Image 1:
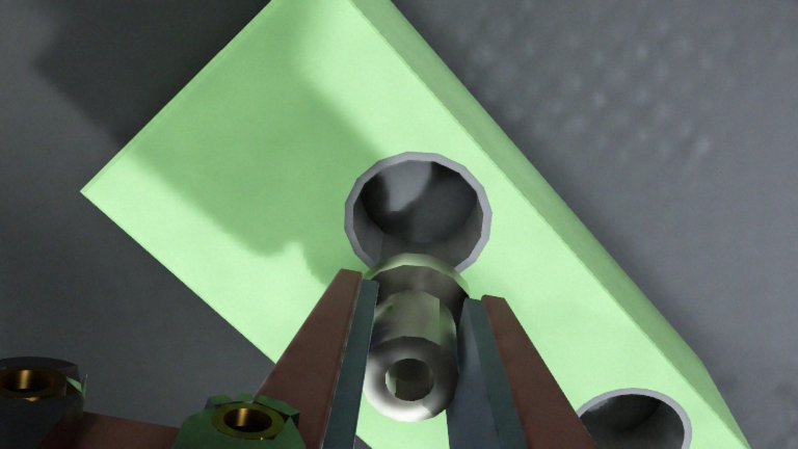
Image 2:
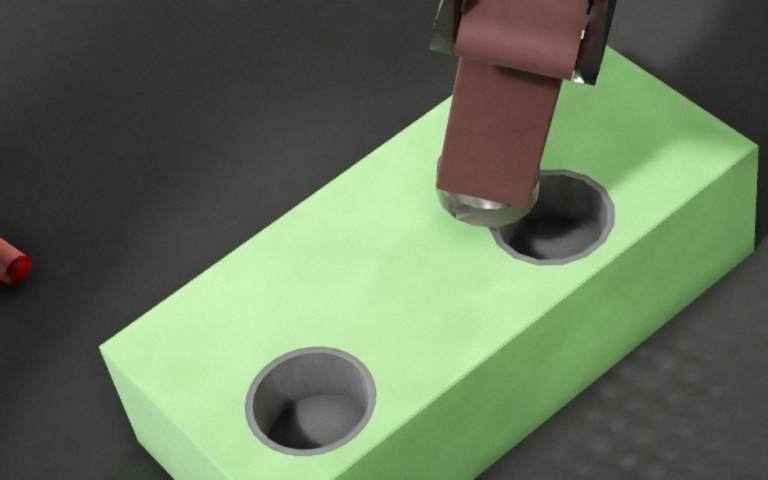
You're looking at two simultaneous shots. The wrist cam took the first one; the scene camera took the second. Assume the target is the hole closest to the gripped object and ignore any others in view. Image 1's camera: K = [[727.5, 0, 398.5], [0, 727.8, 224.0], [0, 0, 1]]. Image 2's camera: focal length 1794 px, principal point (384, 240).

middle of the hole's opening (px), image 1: (417, 221)
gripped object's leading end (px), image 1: (413, 309)
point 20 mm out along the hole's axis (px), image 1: (415, 268)
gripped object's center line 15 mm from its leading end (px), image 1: (410, 345)
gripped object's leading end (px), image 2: (487, 188)
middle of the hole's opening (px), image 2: (551, 216)
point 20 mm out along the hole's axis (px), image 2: (546, 159)
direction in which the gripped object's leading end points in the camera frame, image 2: [0.00, 0.65, 0.76]
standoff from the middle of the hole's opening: 0.0108 m
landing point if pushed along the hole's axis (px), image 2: (491, 218)
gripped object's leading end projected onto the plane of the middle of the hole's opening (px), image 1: (414, 282)
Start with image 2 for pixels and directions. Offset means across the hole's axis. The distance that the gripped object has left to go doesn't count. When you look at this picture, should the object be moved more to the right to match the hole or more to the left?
right
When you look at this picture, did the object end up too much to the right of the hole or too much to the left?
left
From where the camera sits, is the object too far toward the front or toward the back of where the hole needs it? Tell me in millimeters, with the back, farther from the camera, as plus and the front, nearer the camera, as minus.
+1.4 mm
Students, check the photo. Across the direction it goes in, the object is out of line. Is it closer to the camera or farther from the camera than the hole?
Farther
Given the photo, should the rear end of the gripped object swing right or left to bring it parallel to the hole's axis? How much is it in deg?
left, 7 degrees
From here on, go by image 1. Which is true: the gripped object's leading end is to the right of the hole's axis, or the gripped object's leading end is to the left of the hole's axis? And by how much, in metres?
left, 0.0002 m
